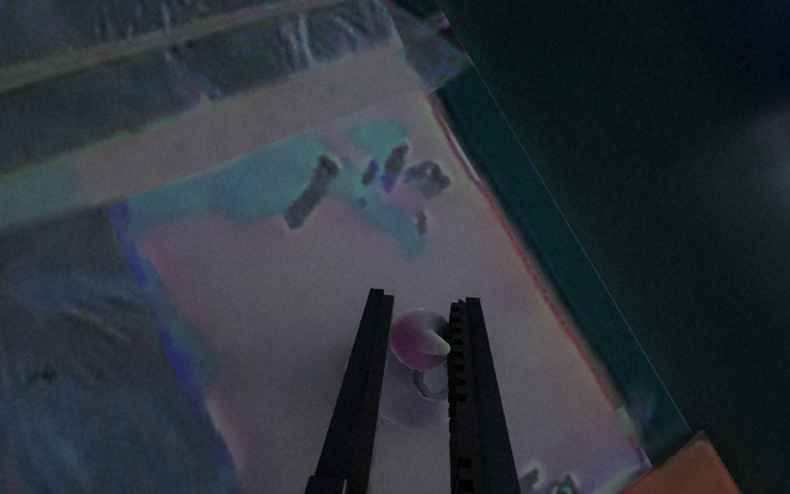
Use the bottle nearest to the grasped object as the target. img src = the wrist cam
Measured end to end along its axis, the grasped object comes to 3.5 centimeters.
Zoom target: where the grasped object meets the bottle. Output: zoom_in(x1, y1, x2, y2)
zoom_in(300, 230, 500, 430)
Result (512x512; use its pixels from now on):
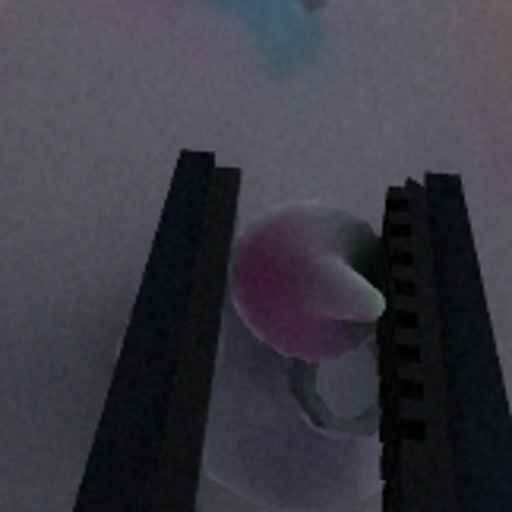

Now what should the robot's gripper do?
Swing the grasped object's rear end 5° right and 8° up in the image, pivoting on its leading end. Shift the grasped object 7 mm right and 11 mm down in the image. Then push it straight on.

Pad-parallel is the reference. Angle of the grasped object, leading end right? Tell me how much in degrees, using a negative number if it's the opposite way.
-7
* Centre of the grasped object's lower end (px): (300, 274)
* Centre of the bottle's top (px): (356, 378)
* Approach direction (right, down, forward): [-0.18, 0.26, 0.95]
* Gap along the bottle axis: 3 mm
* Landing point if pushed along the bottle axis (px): (294, 276)
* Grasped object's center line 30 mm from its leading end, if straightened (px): (378, 250)
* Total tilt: 9°
